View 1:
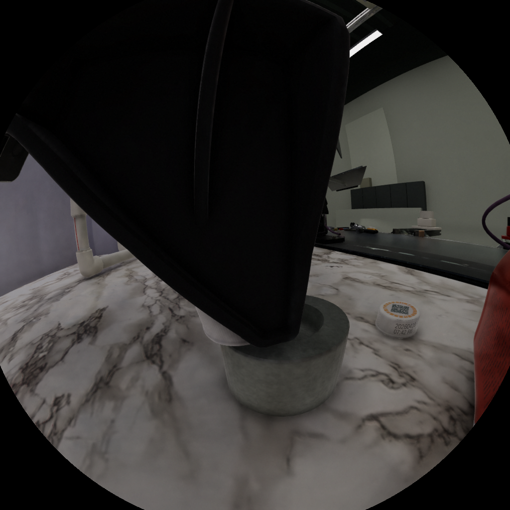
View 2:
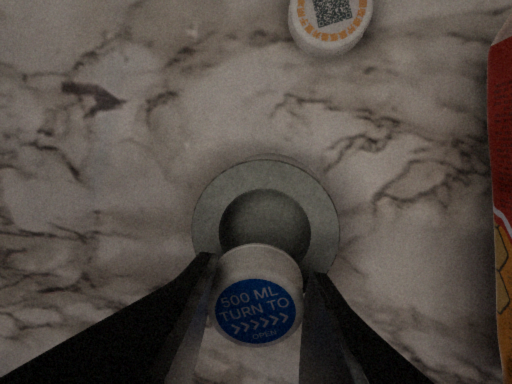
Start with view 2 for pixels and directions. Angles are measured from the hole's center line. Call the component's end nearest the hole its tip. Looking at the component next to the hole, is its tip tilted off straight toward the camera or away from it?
Its tip is tilted off toward the camera.

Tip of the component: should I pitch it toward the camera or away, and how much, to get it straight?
Away, 11.0°

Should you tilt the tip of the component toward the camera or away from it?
away

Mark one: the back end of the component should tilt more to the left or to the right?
left

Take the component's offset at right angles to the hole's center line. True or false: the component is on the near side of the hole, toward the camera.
False
